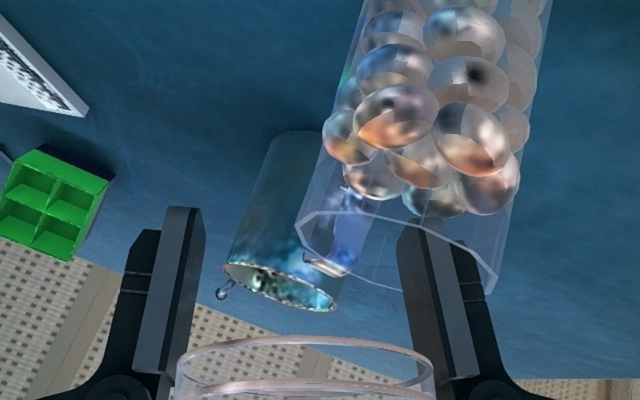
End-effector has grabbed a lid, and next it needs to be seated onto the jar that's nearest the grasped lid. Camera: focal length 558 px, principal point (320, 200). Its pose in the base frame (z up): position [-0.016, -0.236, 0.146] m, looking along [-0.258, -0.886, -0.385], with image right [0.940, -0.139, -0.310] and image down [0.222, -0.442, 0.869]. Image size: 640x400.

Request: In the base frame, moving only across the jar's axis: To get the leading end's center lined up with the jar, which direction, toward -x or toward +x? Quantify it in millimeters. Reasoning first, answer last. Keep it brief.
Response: Move to the right ≈ 11.5 mm, along [0.99, -0.16, 0.00]
Move away from the viewer ≈ -0.4 mm, along [-0.16, -0.99, 0.00]
x: 11.5 × 0.99 + -0.4 × -0.16 = 11.4 mm
=> 11.4 mm +x
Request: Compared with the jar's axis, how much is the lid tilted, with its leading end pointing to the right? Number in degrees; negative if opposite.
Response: -17
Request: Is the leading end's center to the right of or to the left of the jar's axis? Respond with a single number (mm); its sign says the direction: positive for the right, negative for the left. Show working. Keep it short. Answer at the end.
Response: Leading end at (305, 368), jar at (392, 259)
Gap along the axis ≈ 30.0 mm
Pushed straight on, it lands at (345, 245)
Its miss has a component of 48.7 px to the left
Scale that way ≈ 4.22 px/mm
Offset = 48.7 / 4.22 = 11.5 mm
=> -11.5
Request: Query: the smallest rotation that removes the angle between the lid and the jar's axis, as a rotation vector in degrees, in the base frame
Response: [3, -18, 0]
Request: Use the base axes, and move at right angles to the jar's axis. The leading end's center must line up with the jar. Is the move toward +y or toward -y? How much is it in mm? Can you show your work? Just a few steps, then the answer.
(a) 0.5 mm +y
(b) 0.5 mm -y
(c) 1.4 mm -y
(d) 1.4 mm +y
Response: Move to the right ≈ 11.5 mm, along [0.99, -0.16, 0.00]
Move away from the viewer ≈ -0.4 mm, along [-0.16, -0.99, 0.00]
y: 11.5 × -0.16 + -0.4 × -0.99 = -1.4 mm
=> c
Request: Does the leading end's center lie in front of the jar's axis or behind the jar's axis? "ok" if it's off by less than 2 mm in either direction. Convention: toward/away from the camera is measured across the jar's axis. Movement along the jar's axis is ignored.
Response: ok
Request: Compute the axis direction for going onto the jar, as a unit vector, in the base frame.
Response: [0.00, 0.00, -1.00]
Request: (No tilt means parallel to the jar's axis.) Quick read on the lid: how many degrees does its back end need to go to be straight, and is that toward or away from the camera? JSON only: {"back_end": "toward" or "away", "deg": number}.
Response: {"back_end": "away", "deg": 6}
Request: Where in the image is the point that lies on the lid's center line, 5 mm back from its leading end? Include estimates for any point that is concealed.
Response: (304, 392)
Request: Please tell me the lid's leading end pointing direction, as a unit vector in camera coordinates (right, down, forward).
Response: [0.01, -0.87, 0.49]
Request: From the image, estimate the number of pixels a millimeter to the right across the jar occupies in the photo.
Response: 4.3
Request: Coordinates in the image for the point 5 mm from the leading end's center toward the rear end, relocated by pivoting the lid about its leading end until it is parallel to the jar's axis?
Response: (297, 391)
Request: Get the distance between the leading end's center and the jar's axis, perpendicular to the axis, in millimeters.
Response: 11.6
